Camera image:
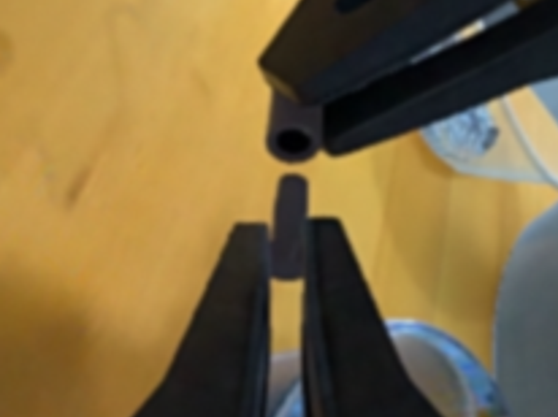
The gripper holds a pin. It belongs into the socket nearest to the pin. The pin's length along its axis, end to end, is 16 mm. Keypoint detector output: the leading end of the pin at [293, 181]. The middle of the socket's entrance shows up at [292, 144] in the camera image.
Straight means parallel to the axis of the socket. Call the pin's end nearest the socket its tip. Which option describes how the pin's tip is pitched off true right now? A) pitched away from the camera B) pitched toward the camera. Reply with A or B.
B

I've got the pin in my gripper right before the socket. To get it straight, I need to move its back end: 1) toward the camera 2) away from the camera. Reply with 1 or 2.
1

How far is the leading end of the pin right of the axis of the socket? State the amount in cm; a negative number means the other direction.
+0.05

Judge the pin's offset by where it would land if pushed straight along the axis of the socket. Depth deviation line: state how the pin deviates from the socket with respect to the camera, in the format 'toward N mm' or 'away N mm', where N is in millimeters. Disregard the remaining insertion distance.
away 4.3 mm

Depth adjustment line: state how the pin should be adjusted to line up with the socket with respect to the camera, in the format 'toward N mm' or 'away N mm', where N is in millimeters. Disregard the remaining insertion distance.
toward 4.3 mm

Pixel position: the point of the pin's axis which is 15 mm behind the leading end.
[285, 264]

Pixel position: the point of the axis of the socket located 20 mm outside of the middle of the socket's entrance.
[284, 240]

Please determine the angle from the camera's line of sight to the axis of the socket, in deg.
41°

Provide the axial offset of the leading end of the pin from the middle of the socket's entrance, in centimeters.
0.38 cm

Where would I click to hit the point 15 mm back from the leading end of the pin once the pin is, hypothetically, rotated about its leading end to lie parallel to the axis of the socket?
[287, 255]

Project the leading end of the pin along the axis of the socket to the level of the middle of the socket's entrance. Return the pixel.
[294, 164]
